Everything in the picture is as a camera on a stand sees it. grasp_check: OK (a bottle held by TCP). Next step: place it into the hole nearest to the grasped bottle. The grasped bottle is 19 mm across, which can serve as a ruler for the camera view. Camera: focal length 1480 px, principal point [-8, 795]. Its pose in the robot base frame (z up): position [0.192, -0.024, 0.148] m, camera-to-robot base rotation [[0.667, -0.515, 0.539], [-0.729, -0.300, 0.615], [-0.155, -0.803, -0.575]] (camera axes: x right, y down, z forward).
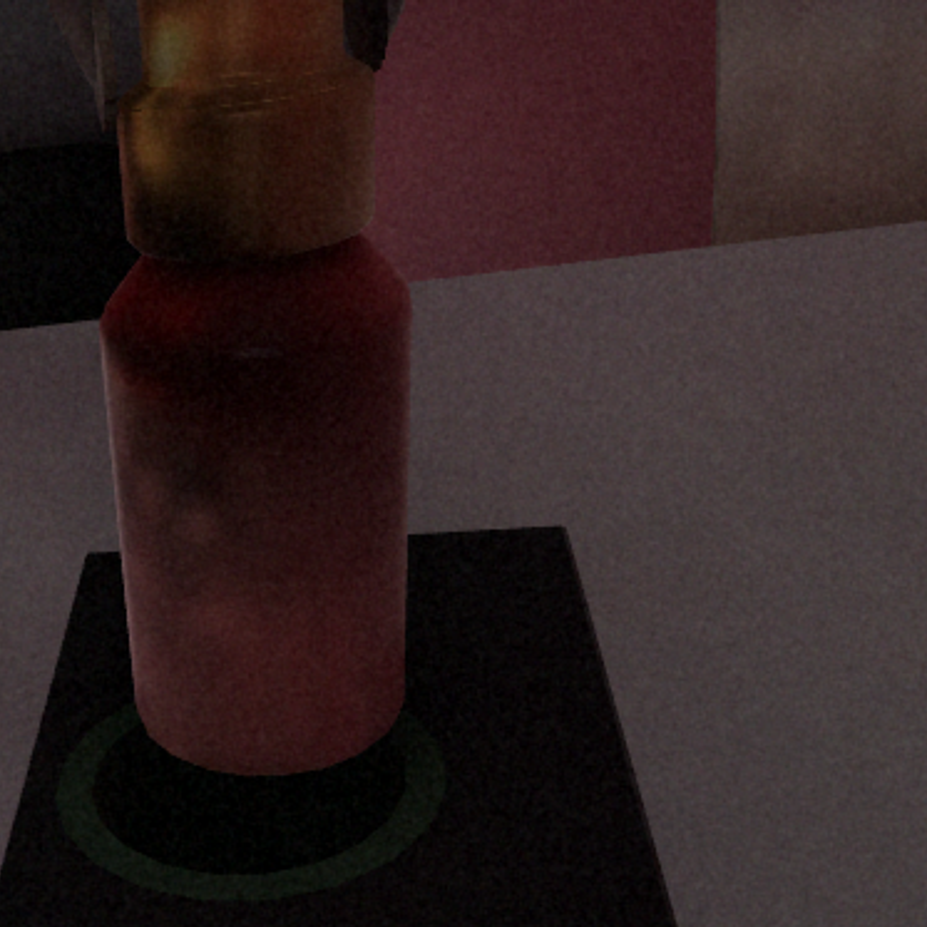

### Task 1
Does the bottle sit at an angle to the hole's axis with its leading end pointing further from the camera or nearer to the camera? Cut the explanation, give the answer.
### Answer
nearer
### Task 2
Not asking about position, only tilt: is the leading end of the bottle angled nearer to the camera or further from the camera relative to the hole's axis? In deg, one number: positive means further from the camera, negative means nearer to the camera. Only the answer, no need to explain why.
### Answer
-2
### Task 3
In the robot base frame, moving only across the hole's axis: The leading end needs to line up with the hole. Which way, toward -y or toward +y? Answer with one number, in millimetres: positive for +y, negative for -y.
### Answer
-1.0
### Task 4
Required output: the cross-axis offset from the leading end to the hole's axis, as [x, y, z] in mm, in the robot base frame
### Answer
[-4.5, -1.0, 0.0]
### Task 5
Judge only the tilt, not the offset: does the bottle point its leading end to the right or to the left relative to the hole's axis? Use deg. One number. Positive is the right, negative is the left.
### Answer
-1
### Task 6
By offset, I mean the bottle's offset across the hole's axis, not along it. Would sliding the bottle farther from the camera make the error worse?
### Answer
Yes
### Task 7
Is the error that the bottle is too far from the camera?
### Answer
Yes
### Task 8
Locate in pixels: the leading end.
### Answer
[269, 718]
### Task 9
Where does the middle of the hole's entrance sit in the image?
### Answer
[246, 775]
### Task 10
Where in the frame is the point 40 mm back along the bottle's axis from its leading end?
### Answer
[247, 131]
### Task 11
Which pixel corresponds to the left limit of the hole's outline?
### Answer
[90, 785]
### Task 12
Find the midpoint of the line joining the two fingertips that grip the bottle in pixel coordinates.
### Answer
[244, 86]
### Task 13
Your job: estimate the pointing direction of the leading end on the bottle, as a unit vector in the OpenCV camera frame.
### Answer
[0.14, 0.82, 0.55]
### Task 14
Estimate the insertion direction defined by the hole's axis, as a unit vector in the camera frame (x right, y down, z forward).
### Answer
[0.15, 0.80, 0.58]
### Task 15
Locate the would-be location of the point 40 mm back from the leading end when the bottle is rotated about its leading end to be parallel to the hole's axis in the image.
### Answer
[236, 137]
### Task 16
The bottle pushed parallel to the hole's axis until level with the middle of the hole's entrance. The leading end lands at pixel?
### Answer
[270, 740]
